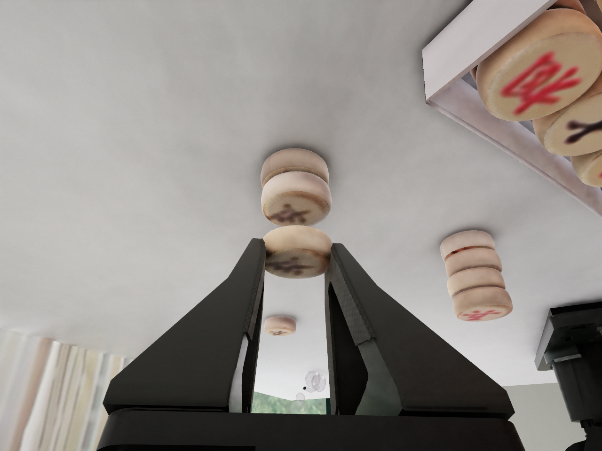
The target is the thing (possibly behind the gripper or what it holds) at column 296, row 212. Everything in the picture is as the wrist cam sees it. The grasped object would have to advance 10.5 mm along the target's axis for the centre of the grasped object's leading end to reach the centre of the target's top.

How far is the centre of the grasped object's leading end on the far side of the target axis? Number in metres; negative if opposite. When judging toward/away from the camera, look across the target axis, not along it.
0.004
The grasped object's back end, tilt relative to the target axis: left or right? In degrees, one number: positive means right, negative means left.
-1
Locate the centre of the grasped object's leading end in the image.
x=297, y=241
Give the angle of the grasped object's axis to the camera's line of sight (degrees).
61°
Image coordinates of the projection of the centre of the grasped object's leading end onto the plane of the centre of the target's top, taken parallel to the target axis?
x=296, y=217
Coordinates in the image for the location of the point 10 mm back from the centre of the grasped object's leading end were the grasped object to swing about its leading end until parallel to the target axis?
x=297, y=266
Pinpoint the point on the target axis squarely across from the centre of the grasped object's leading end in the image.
x=296, y=236
